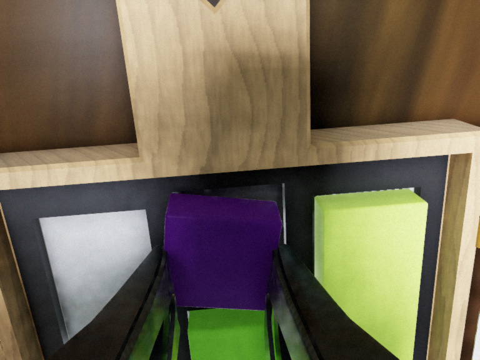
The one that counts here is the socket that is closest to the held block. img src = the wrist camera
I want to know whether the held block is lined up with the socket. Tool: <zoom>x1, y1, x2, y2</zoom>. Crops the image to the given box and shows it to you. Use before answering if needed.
<zoom>100, 90, 360, 350</zoom>
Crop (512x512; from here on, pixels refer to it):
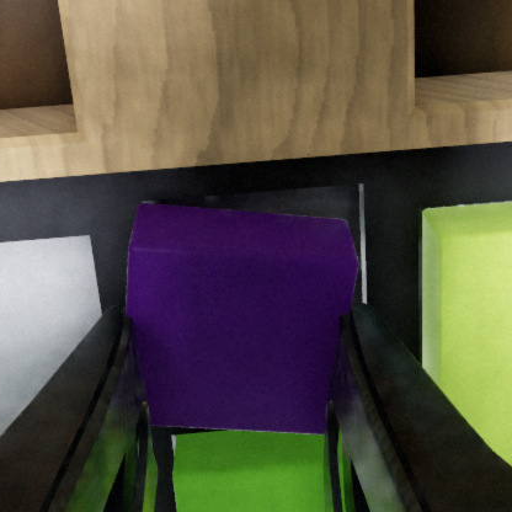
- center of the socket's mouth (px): [260, 292]
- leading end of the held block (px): [234, 297]
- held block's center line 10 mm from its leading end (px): [234, 342]
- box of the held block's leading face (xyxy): [129, 200, 348, 381]
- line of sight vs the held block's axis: 34°
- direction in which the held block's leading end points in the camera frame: [-0.05, -0.43, 0.90]
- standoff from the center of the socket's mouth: 2 mm
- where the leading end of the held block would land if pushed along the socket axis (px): [234, 289]
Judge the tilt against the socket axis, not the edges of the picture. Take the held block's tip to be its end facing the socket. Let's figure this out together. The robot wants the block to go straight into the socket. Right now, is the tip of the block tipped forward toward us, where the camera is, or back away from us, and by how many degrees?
Forward toward us, 6 degrees.
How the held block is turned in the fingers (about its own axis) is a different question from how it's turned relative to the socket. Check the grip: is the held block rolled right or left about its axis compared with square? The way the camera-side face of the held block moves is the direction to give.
right
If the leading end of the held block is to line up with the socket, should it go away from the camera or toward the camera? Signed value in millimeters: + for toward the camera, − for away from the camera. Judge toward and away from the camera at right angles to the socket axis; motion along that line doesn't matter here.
-1
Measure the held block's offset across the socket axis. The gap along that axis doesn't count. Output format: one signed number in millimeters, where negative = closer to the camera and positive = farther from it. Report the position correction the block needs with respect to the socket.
1
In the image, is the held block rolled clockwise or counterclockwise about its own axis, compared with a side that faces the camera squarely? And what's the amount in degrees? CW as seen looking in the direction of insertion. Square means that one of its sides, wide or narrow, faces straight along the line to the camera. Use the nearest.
6° clockwise
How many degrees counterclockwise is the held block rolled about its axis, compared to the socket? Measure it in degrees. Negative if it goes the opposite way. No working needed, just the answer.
-10
